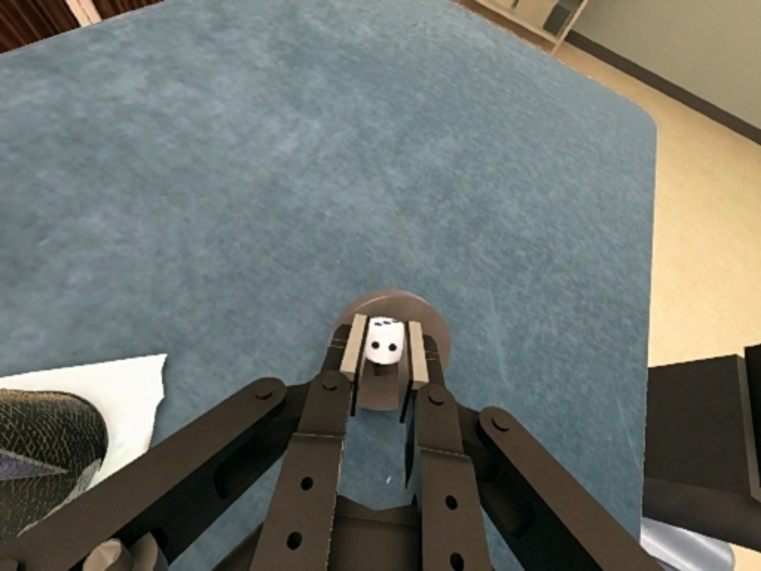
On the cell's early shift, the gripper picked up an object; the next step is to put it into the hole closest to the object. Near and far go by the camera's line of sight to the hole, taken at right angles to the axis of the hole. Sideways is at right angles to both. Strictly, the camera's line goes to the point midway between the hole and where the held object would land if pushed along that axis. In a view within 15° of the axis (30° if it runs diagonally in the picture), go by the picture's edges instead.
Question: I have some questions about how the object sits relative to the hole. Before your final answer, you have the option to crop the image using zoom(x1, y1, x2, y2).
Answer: zoom(310, 250, 510, 450)
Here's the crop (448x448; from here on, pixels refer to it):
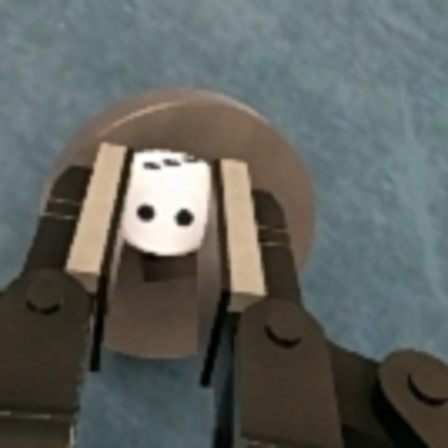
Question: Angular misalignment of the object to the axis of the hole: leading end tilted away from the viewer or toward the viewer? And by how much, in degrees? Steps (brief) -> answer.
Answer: Leading end at [166, 187]
10 mm back along its center line: [165, 203]
If it were straight, that would be at [177, 207]
The difference has a component of 7.8 px toward the viewer
At about 4.36 px/mm, that's 7.8 / 4.36 = 1.8 mm
Its rear end leans asin(1.8 / 10) = 10° that way, so its leading end points away from the viewer
=> Away, 10°
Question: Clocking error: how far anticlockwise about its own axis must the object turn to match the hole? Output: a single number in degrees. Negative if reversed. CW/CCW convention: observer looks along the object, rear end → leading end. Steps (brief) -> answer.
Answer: Across its leading end, its midline runs from [129, 182] to [203, 192]
Matched to the hole, that would run from [129, 189] to [204, 185]
So it's rolled about 11° clockwise
=> 11
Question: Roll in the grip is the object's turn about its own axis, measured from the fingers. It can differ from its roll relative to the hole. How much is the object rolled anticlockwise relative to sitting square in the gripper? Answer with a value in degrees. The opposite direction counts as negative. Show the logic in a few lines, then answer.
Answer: Across its leading end, its midline runs from [129, 182] to [203, 192]
Square in the fingers, that would run from [129, 182] to [203, 192]
So it's rolled about 0°
=> 0
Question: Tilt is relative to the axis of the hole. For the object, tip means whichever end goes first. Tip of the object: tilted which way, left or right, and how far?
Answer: 10° to the right
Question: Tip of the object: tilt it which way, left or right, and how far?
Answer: 10° to the left
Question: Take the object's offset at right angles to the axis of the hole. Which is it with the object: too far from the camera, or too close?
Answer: Too close to the camera, 20.9 mm.
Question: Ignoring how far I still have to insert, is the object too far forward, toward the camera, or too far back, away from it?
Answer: It's too far forward.
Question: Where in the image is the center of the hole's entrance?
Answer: [184, 237]
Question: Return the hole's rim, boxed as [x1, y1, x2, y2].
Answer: [137, 190, 228, 284]
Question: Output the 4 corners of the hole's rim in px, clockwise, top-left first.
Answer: [137, 202], [227, 190], [228, 270], [142, 284]
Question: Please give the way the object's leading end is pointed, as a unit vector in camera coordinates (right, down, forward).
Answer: [0.04, -0.16, 0.99]
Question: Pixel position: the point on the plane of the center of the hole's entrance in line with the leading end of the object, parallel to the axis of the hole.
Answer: [155, 166]
